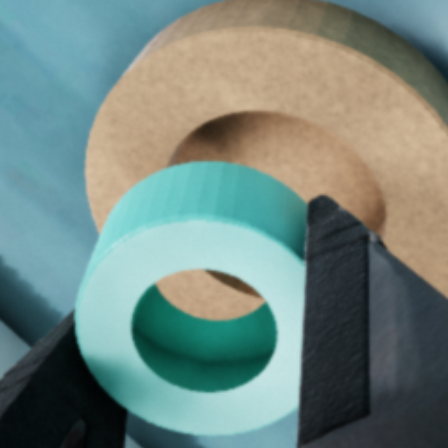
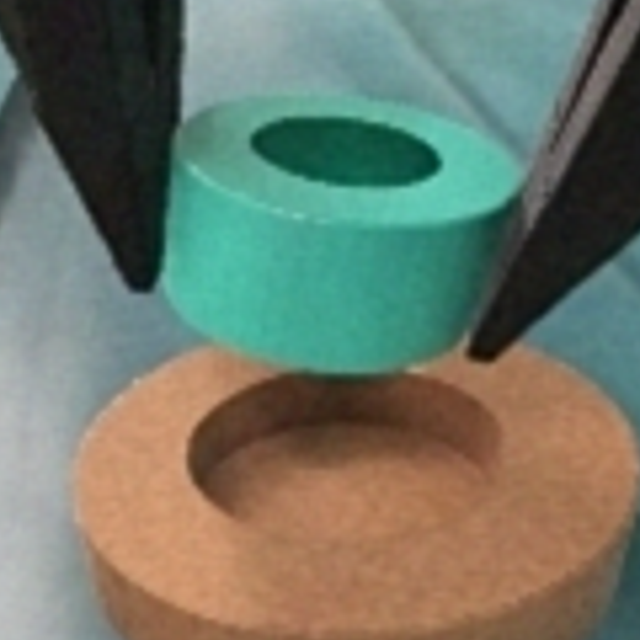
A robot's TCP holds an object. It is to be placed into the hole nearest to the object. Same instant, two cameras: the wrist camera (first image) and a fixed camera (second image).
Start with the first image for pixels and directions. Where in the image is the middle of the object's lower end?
(214, 265)
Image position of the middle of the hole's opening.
(271, 210)
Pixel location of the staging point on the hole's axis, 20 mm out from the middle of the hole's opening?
(248, 274)
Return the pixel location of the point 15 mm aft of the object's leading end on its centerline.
(206, 316)
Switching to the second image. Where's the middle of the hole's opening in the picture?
(340, 442)
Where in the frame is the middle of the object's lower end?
(316, 291)
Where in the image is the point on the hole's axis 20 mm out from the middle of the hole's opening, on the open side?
(342, 317)
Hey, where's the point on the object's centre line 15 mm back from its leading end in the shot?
(338, 182)
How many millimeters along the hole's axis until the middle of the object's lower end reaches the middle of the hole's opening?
21 mm
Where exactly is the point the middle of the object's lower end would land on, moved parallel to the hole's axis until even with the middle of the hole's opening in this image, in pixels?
(317, 423)
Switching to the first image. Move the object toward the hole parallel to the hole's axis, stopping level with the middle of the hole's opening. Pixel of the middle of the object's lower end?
(242, 197)
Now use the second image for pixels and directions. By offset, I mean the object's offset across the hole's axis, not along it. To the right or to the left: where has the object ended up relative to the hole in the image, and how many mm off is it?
To the left, 3 mm
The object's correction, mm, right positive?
3 mm
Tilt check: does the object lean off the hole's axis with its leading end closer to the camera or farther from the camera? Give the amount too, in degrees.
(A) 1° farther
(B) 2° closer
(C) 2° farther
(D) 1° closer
C
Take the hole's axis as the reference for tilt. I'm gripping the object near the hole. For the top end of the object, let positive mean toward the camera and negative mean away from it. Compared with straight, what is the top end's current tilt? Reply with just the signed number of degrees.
2
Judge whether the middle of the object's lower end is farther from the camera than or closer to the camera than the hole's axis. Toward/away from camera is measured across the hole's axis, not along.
Farther
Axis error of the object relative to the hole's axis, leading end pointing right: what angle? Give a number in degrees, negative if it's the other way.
-11
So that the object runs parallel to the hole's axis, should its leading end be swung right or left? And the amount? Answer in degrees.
Right, 11°
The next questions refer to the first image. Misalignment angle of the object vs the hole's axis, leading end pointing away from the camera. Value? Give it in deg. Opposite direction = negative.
8
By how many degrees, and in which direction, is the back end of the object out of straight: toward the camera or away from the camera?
8°, toward the camera
